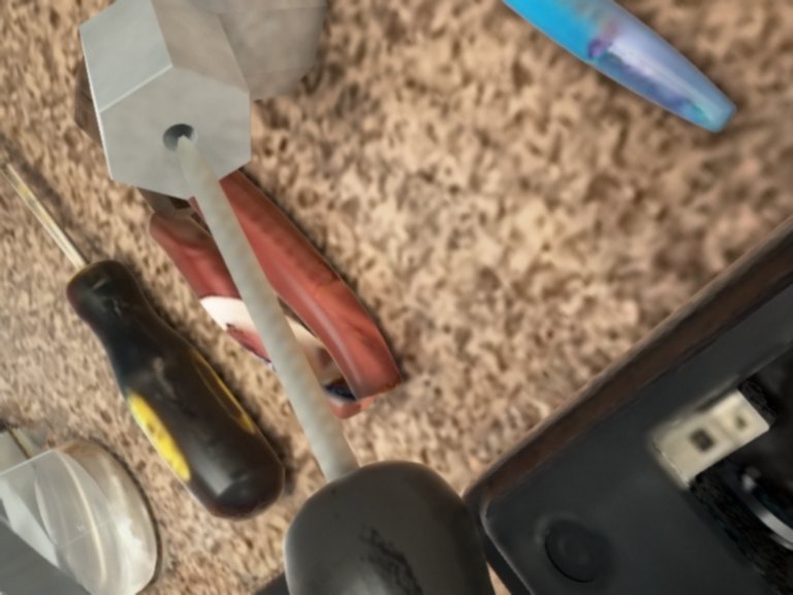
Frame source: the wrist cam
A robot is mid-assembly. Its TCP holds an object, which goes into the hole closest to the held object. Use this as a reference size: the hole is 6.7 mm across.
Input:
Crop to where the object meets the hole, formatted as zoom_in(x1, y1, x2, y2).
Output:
zoom_in(90, 40, 290, 240)
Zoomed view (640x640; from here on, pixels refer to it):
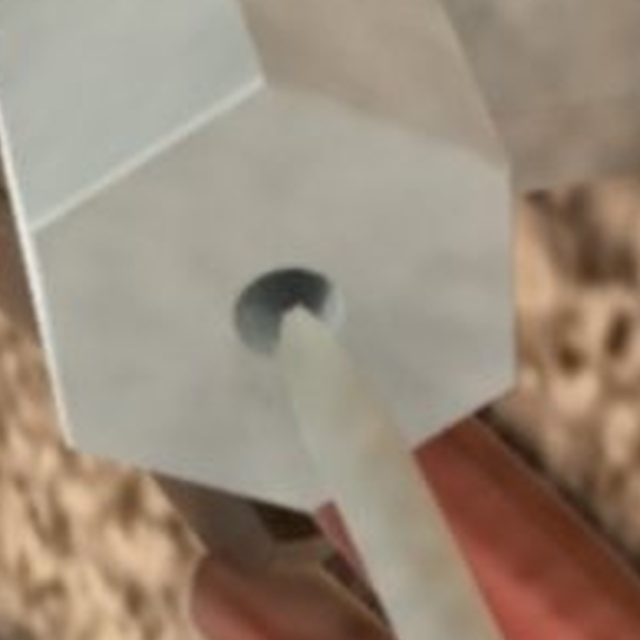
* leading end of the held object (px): (295, 313)
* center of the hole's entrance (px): (288, 314)
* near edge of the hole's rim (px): (274, 270)
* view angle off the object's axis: 42.0°
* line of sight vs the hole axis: 37.9°
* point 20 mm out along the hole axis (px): (357, 532)
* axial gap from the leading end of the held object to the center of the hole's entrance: 4.8 mm
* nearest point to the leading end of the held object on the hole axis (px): (304, 363)
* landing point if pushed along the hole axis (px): (279, 264)

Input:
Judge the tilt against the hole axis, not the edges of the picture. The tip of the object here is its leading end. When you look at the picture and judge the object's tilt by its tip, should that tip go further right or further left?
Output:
The tip should go further right.

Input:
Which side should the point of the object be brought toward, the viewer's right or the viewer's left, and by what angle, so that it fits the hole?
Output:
The viewer's right, 5.5°

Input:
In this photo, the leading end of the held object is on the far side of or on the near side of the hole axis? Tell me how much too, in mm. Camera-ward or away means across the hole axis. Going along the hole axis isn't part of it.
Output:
3.6 mm to the near side

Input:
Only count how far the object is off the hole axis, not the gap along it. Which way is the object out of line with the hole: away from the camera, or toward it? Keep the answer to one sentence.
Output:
It is out of line toward the camera.

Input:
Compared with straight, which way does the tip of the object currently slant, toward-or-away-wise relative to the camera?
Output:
Toward the camera
